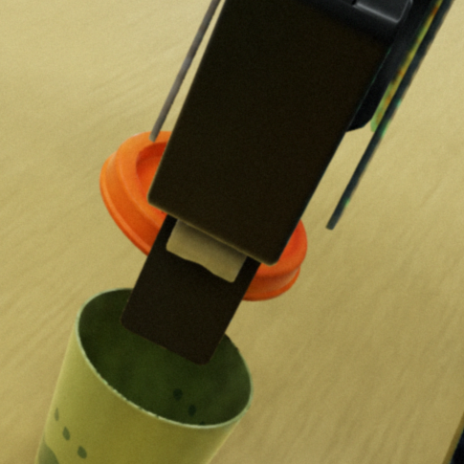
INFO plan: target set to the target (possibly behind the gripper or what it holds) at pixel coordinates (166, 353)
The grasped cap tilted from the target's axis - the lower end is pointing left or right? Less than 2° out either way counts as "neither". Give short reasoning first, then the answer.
Lower end at (199, 223)
10 mm back along its center line: (219, 191)
If it were straight, that would be at (217, 190)
The difference has a component of 2.7 px right
At about 4.36 px/mm, that's 2.7 / 4.36 = 0.6 mm
Its tail end leans asin(0.6 / 10) = 3° that way, so its lower end points left
Answer: Left
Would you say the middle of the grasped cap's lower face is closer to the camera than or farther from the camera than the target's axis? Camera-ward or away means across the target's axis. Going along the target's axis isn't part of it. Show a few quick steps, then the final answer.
Lower end at (199, 223), target at (166, 353)
Gap along the axis ≈ 24.7 mm
Pushed straight on, it lands at (158, 300)
Its miss has a component of 43.2 px farther from the camera
Scale that way ≈ 2.43 px/mm
Offset = 43.2 / 2.43 = 17.8 mm
Answer: Farther
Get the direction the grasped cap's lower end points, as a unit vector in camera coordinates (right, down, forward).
[-0.45, 0.71, 0.54]
